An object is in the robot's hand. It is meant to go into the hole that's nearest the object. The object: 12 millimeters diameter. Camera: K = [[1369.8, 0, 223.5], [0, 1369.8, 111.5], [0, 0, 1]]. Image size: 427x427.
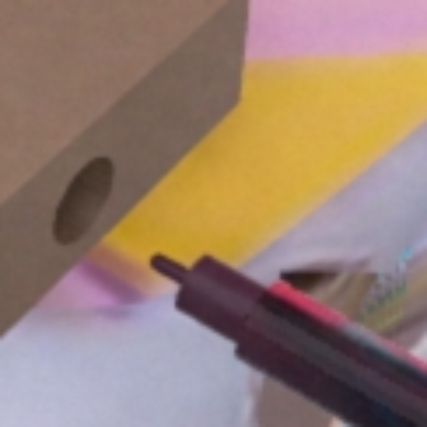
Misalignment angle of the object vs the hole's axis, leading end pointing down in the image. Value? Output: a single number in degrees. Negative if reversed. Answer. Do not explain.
-1

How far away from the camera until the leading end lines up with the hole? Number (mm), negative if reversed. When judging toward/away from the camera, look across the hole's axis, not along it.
-5.8

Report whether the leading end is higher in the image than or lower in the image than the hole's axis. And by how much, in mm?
2.4 mm lower

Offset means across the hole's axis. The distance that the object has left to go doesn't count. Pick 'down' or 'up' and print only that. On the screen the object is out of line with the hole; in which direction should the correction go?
up

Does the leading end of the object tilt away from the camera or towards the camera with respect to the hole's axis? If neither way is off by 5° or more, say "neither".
neither

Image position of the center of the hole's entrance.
(84, 200)

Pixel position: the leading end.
(151, 257)

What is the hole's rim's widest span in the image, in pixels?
100

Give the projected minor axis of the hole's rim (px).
42

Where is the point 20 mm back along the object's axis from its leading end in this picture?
(272, 327)

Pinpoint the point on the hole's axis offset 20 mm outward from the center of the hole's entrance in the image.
(204, 267)

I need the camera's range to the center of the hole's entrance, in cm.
19.0 cm

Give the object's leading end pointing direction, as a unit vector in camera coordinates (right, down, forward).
[-0.83, -0.43, 0.36]

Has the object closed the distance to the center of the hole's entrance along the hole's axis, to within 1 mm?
No

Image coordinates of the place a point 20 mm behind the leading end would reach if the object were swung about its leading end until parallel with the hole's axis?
(273, 326)

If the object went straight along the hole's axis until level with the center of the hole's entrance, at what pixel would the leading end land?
(90, 224)
